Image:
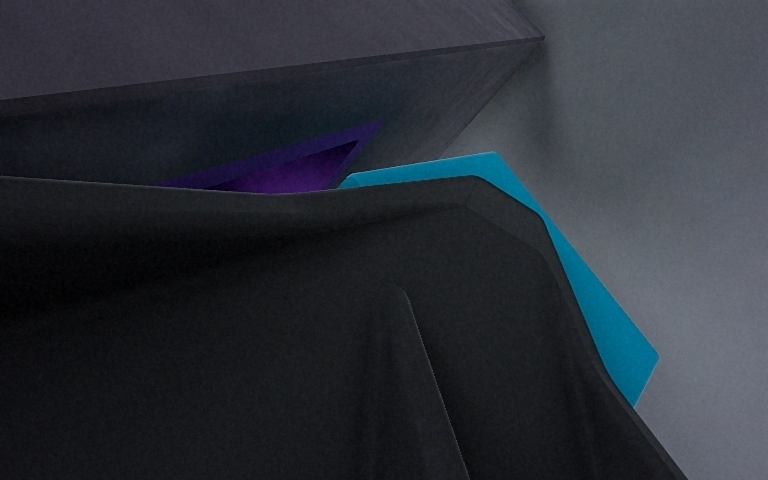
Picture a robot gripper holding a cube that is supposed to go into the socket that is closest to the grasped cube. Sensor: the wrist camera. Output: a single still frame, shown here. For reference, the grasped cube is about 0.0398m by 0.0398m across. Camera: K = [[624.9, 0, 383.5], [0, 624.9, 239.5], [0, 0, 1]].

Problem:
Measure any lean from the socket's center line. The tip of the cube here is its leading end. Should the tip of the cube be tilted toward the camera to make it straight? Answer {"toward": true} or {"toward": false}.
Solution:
{"toward": true}

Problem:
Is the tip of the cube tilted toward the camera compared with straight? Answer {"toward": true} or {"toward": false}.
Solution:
{"toward": false}

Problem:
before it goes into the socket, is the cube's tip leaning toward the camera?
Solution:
no

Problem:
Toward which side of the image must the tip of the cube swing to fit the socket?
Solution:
Left

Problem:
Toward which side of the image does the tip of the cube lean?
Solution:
Right

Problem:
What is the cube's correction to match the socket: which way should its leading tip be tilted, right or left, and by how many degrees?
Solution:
Left, 7 degrees

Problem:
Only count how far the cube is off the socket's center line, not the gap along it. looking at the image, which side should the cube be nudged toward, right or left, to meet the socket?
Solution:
left

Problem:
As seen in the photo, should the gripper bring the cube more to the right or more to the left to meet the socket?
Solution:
It should bring it more to the left.

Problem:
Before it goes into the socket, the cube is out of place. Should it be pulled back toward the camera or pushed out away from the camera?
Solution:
Pushed out

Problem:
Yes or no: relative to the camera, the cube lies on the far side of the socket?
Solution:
No

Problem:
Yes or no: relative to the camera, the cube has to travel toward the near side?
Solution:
No
